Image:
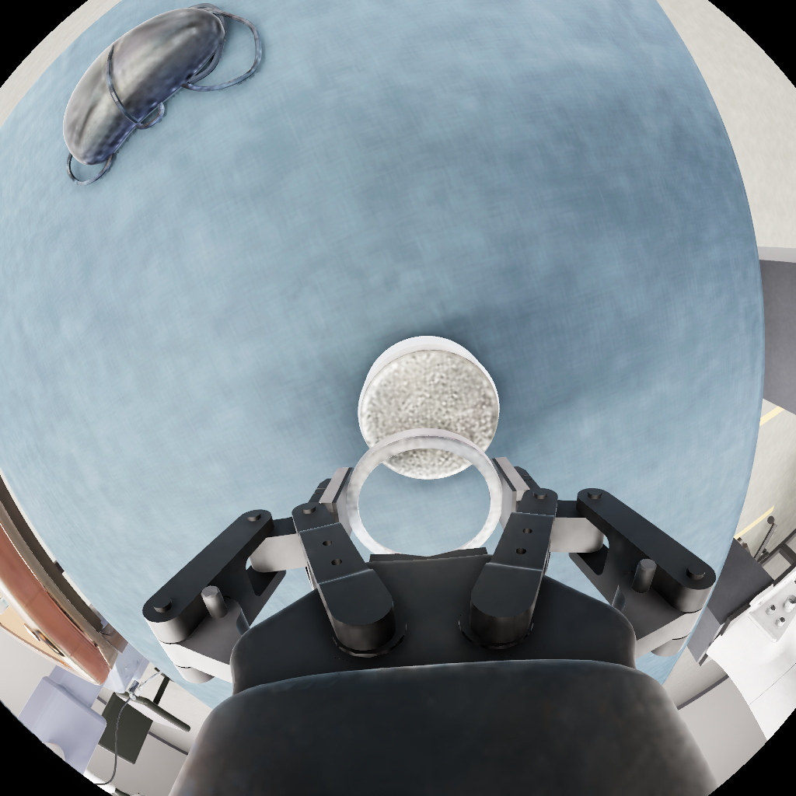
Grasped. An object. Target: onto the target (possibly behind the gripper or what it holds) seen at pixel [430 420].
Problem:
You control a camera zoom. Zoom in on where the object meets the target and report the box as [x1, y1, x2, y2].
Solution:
[150, 270, 520, 640]
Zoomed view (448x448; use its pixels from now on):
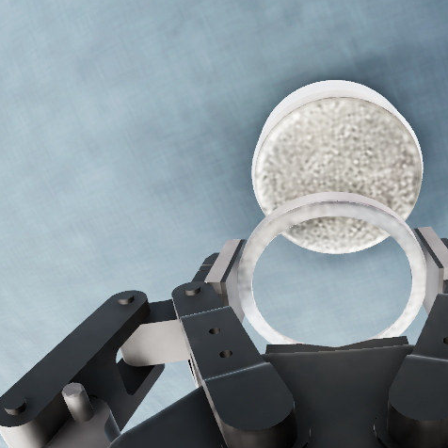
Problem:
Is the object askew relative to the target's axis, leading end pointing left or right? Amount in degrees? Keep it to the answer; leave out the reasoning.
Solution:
1° right
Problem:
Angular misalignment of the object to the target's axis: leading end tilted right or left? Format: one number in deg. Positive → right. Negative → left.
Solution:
1
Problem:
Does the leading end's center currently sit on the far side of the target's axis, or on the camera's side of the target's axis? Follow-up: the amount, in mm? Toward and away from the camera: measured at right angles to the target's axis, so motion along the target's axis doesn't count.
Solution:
30.5 mm to the far side
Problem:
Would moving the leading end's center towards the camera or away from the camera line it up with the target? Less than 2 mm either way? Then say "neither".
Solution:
towards
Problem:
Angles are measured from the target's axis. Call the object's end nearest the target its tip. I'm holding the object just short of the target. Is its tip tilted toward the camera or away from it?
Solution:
Away from the camera.
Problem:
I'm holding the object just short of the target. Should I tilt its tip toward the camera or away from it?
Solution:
Toward the camera.
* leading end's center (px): (331,278)
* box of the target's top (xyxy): [254, 99, 423, 254]
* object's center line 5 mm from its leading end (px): (332,285)
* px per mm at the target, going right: 3.1
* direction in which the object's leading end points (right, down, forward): [0.03, -0.24, 0.97]
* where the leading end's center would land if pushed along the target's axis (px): (330,263)
